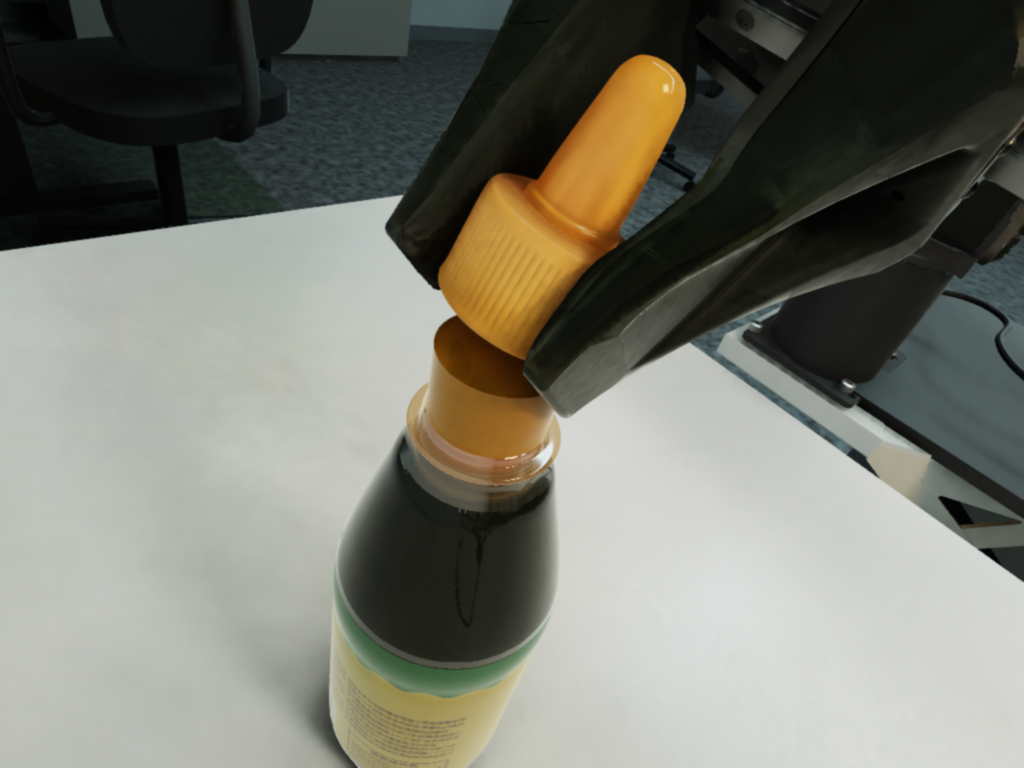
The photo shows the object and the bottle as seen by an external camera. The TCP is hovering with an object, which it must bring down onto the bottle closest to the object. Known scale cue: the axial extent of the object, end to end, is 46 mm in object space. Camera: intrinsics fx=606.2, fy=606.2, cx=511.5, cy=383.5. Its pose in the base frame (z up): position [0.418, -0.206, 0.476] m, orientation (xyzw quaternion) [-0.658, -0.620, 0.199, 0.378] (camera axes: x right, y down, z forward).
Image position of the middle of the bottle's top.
(503, 350)

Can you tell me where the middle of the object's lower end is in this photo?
(514, 310)

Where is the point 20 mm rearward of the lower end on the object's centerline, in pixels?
(571, 218)

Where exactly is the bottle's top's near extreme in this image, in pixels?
(492, 395)

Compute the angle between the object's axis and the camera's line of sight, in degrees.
64.6

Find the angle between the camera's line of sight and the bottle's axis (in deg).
53.5

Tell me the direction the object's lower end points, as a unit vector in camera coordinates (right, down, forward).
[-0.47, 0.71, 0.52]

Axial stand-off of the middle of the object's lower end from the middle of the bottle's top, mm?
4.5 mm

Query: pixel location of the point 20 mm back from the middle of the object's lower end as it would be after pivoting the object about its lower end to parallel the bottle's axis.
(539, 210)

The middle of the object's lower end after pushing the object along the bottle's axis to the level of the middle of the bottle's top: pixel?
(509, 330)

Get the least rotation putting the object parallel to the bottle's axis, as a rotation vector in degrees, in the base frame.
[17, 1, 0]

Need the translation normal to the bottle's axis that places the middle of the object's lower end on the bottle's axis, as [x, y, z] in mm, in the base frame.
[6.2, -2.0, 0.0]

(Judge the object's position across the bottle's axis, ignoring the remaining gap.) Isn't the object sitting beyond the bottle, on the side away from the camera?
Yes

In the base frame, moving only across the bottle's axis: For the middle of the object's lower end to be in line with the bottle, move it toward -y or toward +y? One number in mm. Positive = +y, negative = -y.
-2.0

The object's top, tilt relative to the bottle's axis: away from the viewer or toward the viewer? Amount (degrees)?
6.2° away

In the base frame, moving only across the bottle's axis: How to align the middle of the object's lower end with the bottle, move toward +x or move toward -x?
+x
